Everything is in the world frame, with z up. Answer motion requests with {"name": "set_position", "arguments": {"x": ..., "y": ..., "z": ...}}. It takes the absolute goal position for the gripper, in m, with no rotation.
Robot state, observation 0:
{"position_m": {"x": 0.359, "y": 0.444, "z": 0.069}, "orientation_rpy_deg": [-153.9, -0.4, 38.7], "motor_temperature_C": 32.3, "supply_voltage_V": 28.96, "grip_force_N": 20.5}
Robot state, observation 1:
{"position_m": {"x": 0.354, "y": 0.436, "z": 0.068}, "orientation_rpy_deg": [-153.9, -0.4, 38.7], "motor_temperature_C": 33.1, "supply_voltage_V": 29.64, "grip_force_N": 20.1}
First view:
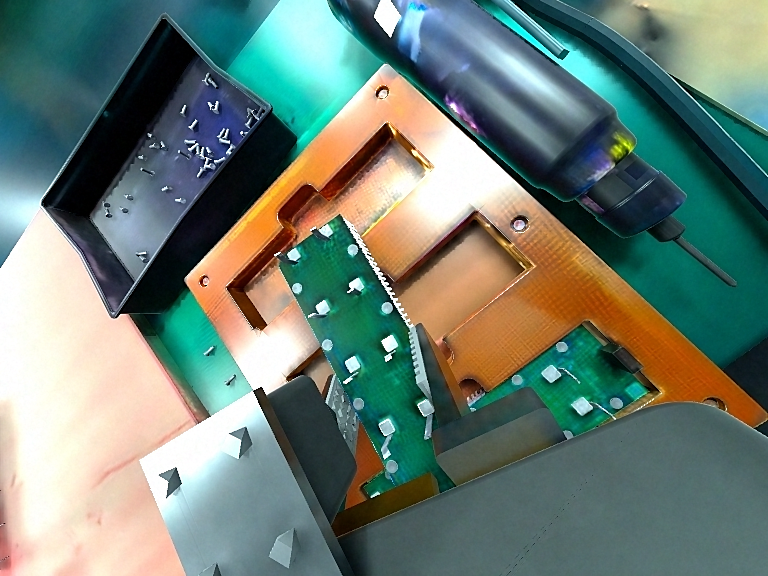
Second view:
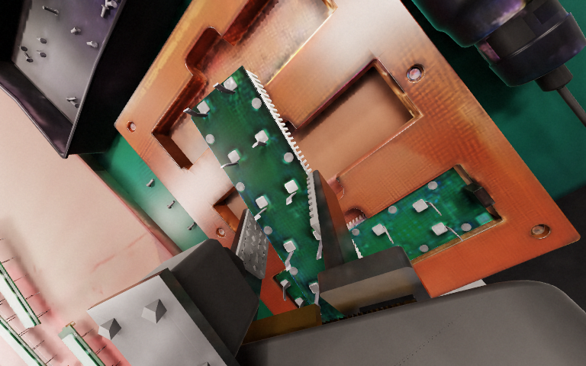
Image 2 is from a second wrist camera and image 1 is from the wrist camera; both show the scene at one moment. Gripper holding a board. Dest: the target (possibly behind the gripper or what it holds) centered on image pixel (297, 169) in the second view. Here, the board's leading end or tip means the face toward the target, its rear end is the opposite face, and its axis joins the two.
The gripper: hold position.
{"name": "set_position", "arguments": {"x": 0.354, "y": 0.436, "z": 0.068}}
